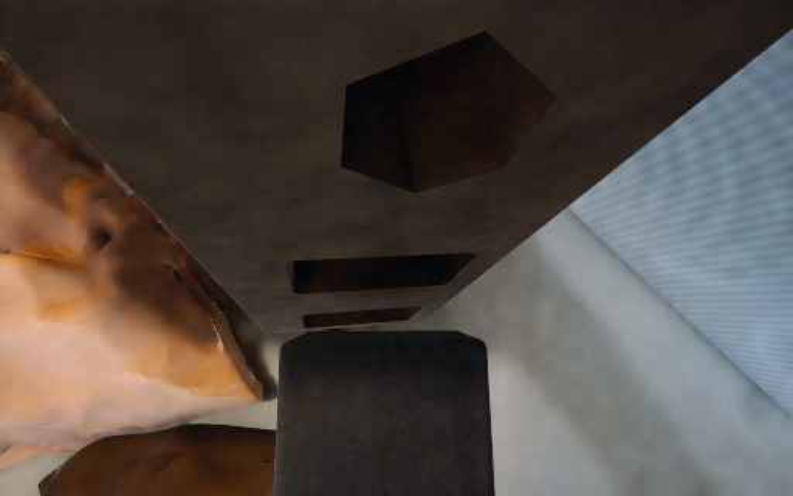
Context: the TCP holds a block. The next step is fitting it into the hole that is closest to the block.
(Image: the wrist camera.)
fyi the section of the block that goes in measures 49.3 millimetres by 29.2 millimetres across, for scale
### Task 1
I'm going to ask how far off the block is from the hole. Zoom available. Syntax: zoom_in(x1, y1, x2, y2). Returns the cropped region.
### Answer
zoom_in(210, 126, 580, 496)
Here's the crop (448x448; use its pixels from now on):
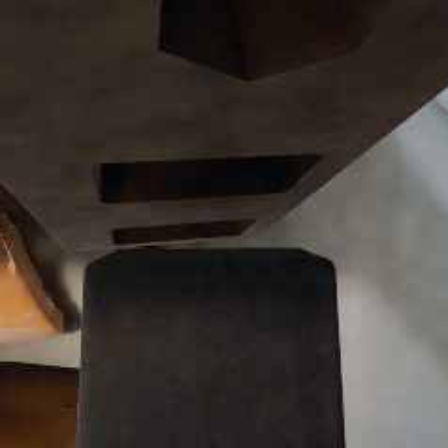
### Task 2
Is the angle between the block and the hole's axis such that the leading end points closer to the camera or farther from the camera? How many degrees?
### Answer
Closer, 13°
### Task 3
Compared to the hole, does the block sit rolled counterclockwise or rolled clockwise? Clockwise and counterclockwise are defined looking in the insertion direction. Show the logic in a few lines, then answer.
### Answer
Across its leading end, its midline runs from (100, 254) to (317, 250)
Matched to the hole, that would run from (97, 255) to (312, 249)
So it's rolled about 8° counterclockwise
Answer: Counterclockwise
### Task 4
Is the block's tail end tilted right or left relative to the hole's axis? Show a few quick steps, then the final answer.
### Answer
Leading end at (210, 252)
30 mm back along its center line: (211, 396)
If it were straight, that would be at (225, 404)
The difference has a component of 14.1 px left
At about 4.88 px/mm, that's 14.1 / 4.88 = 2.9 mm
Its tail end leans asin(2.9 / 30) = 6° that way, so its leading end points right
Answer: Left
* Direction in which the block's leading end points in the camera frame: [-0.01, -0.99, 0.15]
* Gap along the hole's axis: 17.3 mm
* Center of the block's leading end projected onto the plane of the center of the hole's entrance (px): (203, 179)
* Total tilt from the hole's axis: 14°
